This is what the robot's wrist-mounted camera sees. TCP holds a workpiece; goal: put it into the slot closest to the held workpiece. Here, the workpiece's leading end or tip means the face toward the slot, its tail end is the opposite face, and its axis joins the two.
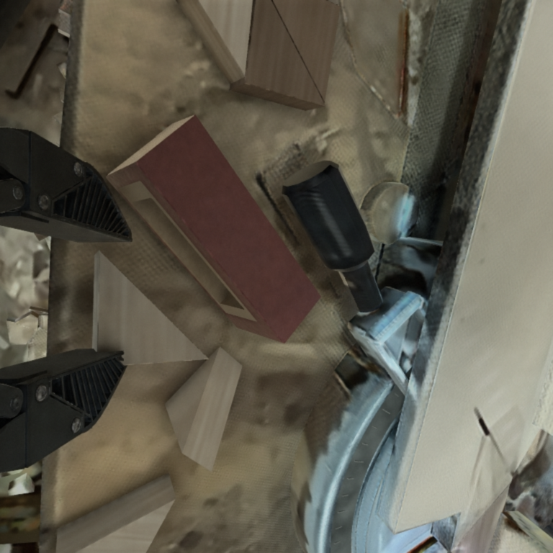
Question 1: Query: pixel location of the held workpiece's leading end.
(152, 307)
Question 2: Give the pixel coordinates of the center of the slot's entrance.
(190, 257)
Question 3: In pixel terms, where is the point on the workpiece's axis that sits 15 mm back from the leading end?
(128, 330)
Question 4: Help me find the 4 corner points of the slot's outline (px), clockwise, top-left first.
(132, 202), (151, 197), (244, 309), (219, 303)
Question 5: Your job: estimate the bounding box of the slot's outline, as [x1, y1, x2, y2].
[132, 197, 244, 309]
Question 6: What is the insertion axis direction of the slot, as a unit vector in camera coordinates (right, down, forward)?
[0.60, -0.70, 0.39]
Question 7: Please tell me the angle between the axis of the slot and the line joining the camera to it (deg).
73
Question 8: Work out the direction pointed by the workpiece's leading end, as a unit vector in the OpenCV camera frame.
[0.62, -0.69, 0.38]
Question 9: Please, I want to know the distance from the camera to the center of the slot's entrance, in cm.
21.2 cm
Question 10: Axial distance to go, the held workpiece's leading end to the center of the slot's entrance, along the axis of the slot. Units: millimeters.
31.4 mm
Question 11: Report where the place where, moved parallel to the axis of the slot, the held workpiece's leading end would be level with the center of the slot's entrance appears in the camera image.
(196, 262)
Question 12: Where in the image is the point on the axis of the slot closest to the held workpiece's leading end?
(145, 301)
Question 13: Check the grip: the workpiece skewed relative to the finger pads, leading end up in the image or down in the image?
up
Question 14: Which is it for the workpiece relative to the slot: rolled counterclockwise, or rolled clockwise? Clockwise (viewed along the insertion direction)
counterclockwise
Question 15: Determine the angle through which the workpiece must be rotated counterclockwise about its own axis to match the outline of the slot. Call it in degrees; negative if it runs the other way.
-10
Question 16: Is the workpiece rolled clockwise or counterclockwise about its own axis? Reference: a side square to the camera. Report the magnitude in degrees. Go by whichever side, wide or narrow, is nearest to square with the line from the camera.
9° clockwise
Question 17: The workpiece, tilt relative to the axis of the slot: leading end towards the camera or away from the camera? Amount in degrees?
1° towards
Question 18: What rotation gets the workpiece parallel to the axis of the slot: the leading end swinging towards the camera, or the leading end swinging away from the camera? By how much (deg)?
1° away
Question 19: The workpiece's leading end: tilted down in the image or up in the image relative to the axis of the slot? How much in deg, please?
1° down
